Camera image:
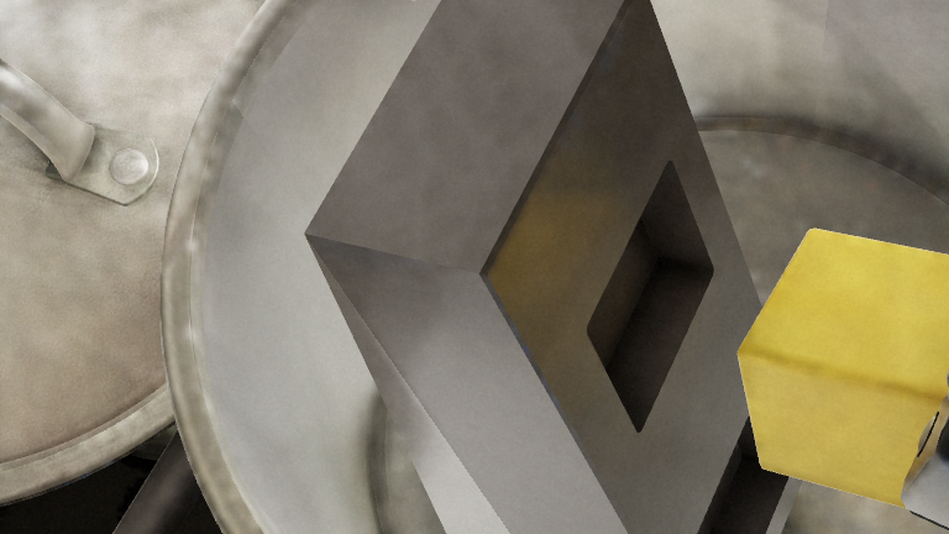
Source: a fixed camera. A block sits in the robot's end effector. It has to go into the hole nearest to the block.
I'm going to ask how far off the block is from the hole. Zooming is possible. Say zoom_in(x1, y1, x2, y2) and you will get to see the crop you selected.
zoom_in(370, 34, 870, 534)
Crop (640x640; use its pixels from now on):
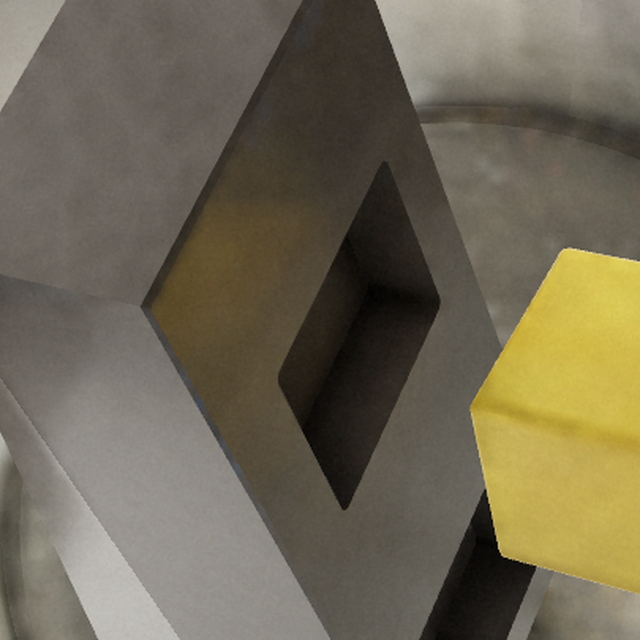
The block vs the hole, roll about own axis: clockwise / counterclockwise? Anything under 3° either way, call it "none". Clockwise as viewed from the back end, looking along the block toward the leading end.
clockwise
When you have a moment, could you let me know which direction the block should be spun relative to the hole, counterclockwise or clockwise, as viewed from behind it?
Counterclockwise
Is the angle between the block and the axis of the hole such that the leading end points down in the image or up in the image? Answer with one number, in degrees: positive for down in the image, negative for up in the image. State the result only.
-0.2
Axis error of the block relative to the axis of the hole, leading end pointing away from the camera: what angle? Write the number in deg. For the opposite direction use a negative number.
1.0
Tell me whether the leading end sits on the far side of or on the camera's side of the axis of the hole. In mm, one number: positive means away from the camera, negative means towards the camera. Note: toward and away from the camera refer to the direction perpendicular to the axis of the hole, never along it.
7.0
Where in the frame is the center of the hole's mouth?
[364, 338]
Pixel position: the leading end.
[529, 401]
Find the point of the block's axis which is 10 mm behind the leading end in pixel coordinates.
[607, 419]
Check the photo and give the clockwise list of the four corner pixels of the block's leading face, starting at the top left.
[561, 242], [586, 396], [496, 559], [464, 407]
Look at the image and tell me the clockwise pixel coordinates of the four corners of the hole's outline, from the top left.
[384, 155], [442, 303], [344, 514], [275, 379]
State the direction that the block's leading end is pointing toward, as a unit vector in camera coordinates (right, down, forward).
[-0.83, -0.19, 0.52]
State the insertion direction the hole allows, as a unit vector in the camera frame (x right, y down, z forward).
[-0.84, -0.19, 0.50]
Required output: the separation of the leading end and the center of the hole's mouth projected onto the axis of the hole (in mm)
19.8 mm
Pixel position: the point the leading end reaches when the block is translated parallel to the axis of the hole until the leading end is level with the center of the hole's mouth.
[381, 367]
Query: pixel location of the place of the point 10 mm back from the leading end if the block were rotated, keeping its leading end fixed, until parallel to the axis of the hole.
[608, 419]
